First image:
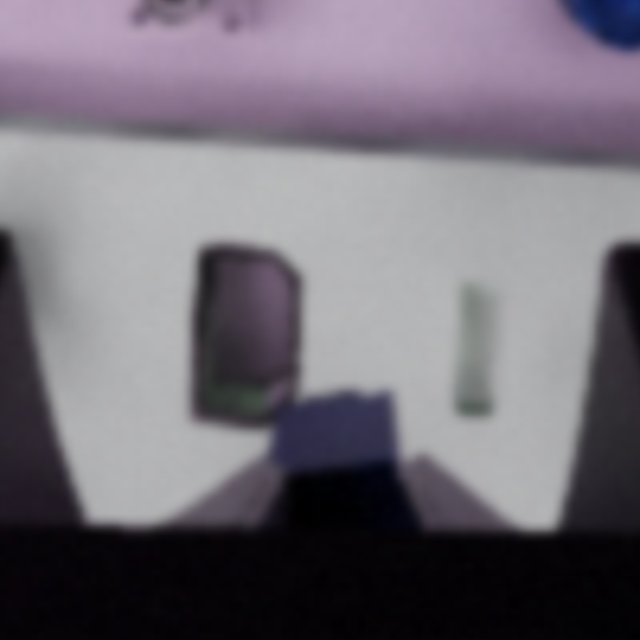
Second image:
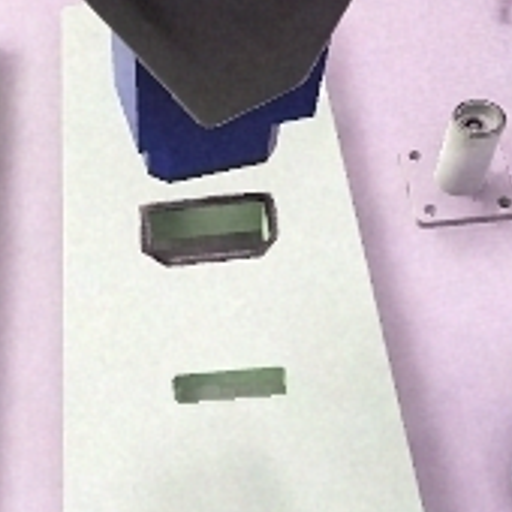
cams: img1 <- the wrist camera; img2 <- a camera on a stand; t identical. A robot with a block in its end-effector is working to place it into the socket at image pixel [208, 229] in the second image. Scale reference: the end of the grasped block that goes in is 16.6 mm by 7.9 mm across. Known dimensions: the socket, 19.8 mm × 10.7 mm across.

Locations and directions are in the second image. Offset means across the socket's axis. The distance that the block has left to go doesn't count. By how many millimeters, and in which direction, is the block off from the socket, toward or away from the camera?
14 mm toward the camera
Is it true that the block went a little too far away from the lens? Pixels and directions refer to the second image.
No
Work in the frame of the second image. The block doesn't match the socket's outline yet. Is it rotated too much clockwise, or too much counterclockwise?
It's rotated too much counterclockwise.
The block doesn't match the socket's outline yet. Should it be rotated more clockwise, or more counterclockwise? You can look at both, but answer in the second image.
It should be rotated more clockwise.
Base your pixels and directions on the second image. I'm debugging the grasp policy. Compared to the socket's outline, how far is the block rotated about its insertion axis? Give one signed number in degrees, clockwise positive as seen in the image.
-11°
